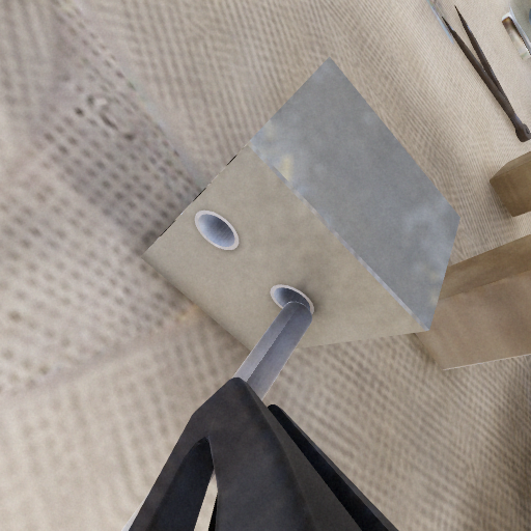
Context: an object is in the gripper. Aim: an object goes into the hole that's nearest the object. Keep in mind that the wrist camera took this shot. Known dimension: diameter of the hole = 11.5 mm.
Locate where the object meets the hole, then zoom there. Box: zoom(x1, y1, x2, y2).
zoom(210, 250, 360, 400)
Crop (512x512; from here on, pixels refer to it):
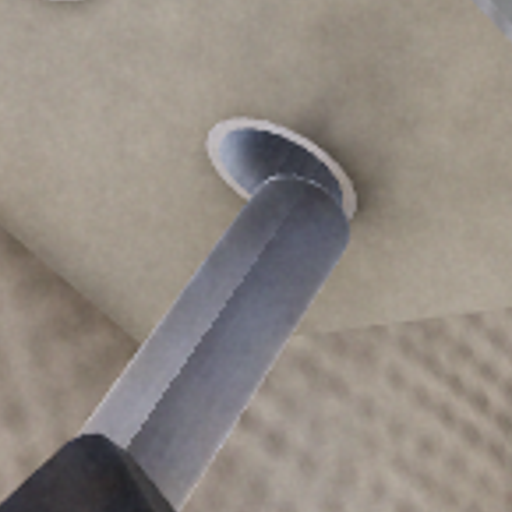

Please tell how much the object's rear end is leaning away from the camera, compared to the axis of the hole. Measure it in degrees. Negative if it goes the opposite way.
-4.8

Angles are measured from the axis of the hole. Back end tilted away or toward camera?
toward

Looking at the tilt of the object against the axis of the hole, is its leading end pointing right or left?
Right

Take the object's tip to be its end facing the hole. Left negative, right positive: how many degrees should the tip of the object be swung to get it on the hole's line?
-4.9°

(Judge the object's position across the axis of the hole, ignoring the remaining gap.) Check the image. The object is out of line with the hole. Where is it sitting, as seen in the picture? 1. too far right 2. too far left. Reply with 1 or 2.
1
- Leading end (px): (310, 205)
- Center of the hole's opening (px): (279, 174)
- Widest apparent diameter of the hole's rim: 138 px
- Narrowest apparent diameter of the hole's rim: 69 px
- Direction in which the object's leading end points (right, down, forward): [0.52, -0.61, 0.60]
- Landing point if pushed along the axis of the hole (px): (315, 196)
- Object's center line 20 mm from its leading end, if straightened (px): (201, 407)
